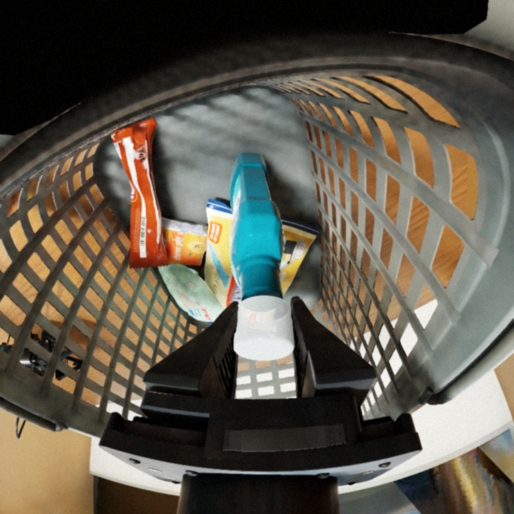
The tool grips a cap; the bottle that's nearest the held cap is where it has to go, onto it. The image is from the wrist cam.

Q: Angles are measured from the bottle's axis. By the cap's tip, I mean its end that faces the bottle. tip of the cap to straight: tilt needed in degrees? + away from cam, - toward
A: +4.5°
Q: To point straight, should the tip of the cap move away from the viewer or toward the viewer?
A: away
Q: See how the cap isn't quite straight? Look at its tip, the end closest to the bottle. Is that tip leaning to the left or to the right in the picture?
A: Right
